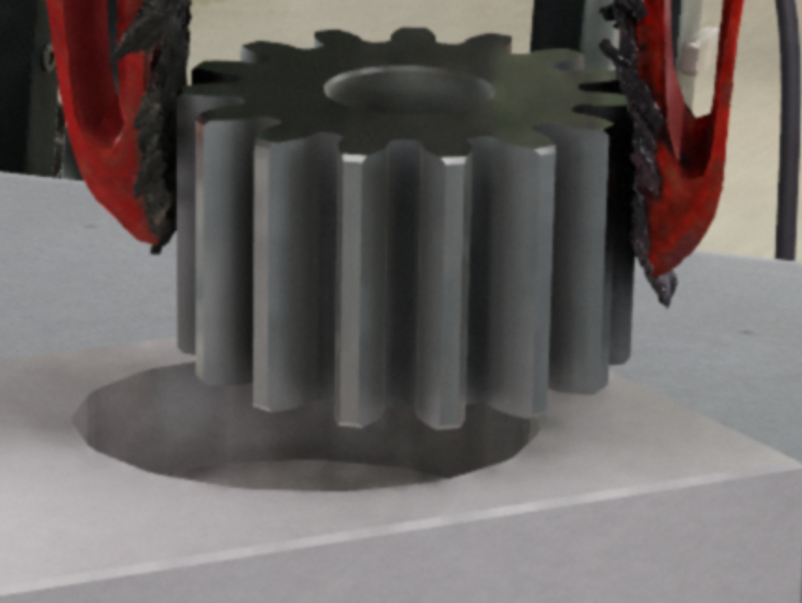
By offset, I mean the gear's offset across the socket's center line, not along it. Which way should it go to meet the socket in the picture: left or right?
Left

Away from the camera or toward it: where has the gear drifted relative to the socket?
Toward it

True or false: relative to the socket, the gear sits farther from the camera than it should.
False

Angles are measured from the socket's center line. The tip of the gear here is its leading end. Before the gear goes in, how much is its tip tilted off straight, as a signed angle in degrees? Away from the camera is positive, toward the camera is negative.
+5°
